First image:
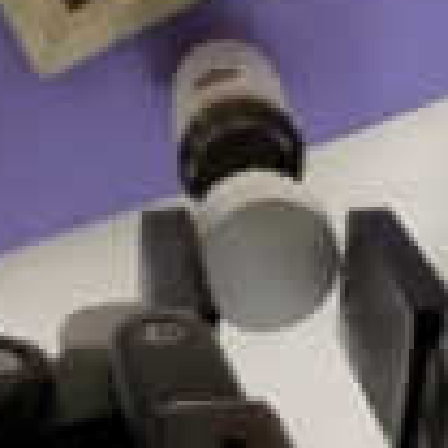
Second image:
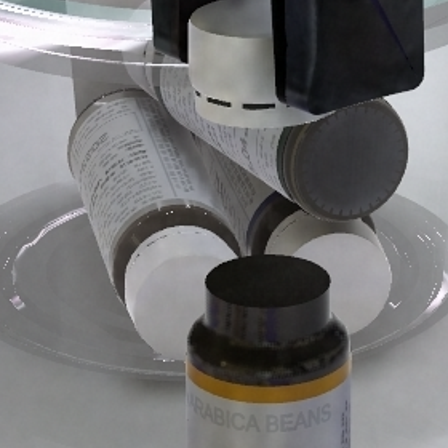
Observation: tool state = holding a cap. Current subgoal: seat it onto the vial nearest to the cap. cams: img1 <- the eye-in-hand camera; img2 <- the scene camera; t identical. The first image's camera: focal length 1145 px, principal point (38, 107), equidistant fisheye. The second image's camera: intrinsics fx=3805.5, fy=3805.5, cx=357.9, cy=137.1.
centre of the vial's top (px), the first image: (244, 177)
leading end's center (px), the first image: (255, 233)
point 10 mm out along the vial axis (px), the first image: (249, 196)
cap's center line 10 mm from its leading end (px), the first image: (265, 258)
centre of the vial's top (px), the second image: (267, 280)
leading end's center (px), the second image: (267, 105)
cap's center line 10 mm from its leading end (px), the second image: (264, 38)
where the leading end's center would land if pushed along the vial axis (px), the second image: (268, 281)
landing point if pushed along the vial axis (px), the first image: (243, 176)
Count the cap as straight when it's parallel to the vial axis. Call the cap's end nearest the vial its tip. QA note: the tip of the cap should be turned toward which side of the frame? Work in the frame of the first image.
Right
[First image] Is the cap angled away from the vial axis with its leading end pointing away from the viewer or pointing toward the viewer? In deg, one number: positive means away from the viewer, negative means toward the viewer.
-2
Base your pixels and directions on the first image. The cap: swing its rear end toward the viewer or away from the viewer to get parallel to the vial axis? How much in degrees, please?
toward, 2°
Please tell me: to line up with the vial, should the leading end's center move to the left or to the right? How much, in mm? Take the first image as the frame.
right, 0.3 mm
